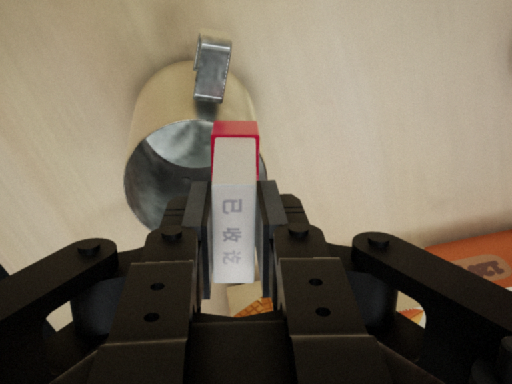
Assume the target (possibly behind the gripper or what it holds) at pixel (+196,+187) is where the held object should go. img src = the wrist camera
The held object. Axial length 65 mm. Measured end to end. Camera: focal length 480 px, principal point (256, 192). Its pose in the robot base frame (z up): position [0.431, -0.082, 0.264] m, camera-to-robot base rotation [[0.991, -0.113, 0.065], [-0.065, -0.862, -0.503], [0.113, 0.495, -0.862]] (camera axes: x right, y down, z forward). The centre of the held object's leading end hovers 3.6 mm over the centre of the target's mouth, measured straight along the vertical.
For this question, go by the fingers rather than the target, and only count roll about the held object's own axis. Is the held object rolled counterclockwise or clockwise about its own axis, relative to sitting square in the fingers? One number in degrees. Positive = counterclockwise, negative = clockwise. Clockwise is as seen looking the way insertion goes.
-1
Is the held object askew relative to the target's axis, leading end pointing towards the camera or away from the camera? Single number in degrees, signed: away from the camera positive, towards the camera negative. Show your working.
If it were straight, the held object would be seen about 27° from end-on
It's seen about 19° from end-on
Its back end leans 27 - 19 = 8° towards the camera, so its leading end points away from the camera
=> 8
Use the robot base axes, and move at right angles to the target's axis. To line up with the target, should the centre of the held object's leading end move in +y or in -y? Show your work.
Move right ≈ -17.2 mm, along [1.00, -0.03, 0.00]
Move away from the camera ≈ 10.9 mm, along [-0.03, -1.00, 0.00]
y: -17.2 × -0.03 + 10.9 × -1.0 = -10.4 mm
=> -y
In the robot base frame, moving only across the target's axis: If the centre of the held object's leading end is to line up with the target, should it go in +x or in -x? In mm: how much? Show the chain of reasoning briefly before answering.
Move right ≈ -17.2 mm, along [1.00, -0.03, 0.00]
Move away from the camera ≈ 10.9 mm, along [-0.03, -1.00, 0.00]
x: -17.2 × 1.0 + 10.9 × -0.03 = -17.5 mm
=> -x, 17.5 mm
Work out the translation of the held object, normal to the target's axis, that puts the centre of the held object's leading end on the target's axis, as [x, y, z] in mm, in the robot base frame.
[-17.6, -10.3, 0.0]
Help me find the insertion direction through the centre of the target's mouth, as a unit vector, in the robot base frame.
[0.00, 0.00, -1.00]
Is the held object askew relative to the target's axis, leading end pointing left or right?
right
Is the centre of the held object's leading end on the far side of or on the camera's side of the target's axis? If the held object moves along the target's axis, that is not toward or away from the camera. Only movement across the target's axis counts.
camera's side
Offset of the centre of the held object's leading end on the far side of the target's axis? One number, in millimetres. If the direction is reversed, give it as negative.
-10.9
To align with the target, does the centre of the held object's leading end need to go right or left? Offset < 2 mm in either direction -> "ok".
left
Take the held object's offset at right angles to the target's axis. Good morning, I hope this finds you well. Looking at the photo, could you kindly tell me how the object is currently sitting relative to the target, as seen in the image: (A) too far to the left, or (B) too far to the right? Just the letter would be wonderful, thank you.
B
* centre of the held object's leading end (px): (235, 165)
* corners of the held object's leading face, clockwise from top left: (213, 120), (257, 120), (255, 206), (214, 206)
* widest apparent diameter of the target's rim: 141 px
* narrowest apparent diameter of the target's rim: 122 px
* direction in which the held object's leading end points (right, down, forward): [-0.03, -0.37, 0.93]
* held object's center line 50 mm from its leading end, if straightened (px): (247, 232)
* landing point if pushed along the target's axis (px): (234, 161)
